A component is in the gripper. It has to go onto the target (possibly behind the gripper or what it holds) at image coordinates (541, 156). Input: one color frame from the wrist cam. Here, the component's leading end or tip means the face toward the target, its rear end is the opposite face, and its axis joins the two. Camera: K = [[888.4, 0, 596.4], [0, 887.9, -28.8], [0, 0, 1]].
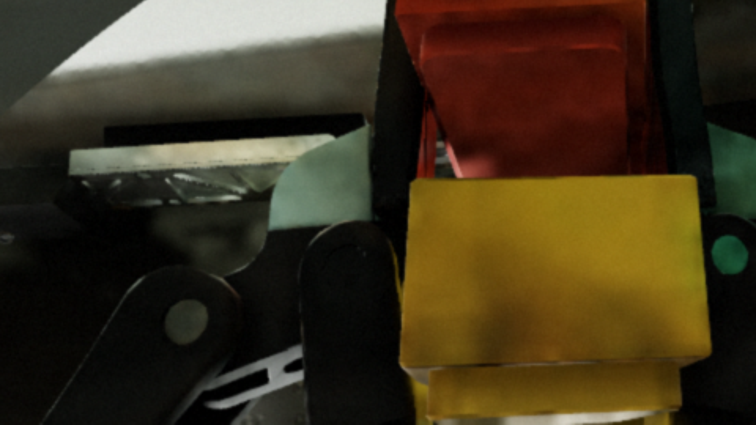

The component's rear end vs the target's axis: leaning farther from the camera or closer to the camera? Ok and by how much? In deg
10 degrees farther
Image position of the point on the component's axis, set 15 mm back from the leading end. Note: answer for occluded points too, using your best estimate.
(542, 348)
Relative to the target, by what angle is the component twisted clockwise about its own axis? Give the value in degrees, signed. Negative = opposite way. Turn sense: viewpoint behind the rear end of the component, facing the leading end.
8
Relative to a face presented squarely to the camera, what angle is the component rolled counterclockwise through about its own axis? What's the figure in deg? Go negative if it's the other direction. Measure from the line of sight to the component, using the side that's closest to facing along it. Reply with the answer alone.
-3
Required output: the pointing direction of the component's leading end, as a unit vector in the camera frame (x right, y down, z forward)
[-0.04, -0.88, 0.47]
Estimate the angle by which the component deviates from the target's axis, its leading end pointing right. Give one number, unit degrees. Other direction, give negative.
-1
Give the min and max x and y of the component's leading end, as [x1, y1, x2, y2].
[410, 173, 697, 275]
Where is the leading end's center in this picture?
(541, 235)
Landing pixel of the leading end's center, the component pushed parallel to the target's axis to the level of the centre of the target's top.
(541, 157)
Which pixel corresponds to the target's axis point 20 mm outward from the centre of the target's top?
(540, 289)
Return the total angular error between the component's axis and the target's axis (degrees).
10
